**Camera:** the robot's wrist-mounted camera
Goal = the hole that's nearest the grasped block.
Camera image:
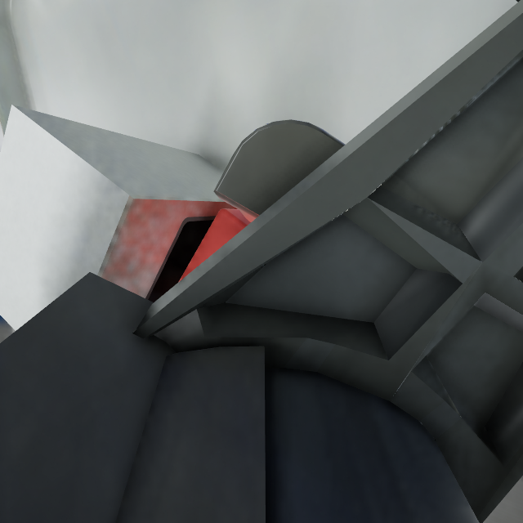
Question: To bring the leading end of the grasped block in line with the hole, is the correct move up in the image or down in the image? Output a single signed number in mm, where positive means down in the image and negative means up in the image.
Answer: 10.1
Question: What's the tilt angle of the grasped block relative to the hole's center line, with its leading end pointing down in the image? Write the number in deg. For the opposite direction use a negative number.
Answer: -1
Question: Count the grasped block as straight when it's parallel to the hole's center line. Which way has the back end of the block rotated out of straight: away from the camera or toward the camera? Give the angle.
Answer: Away from the camera, 2°
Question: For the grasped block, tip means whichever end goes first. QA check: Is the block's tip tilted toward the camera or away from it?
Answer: The tip is tilted 2° toward the camera.
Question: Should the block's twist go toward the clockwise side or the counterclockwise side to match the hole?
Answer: counterclockwise
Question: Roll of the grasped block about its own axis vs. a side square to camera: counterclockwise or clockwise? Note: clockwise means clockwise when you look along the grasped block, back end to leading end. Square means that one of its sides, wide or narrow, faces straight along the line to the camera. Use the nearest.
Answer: counterclockwise
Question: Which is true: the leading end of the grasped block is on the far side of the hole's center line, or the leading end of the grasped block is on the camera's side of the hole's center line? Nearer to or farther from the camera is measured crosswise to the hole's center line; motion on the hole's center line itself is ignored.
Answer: far side
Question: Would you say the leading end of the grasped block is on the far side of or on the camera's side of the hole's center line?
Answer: far side
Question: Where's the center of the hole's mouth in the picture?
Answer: x=196, y=259
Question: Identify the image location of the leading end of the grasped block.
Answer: x=220, y=245
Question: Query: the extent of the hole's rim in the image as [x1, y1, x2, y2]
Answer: [143, 218, 240, 309]
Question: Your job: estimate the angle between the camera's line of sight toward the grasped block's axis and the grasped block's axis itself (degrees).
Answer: 71
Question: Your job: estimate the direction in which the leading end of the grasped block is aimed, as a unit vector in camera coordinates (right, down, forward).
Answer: [-0.78, -0.59, 0.21]
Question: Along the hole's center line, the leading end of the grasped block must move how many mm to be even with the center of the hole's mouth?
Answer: 2.8 mm
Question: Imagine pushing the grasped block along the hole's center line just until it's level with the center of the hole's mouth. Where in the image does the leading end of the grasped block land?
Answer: x=214, y=241
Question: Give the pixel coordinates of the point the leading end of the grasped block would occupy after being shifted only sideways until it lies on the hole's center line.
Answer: x=201, y=263
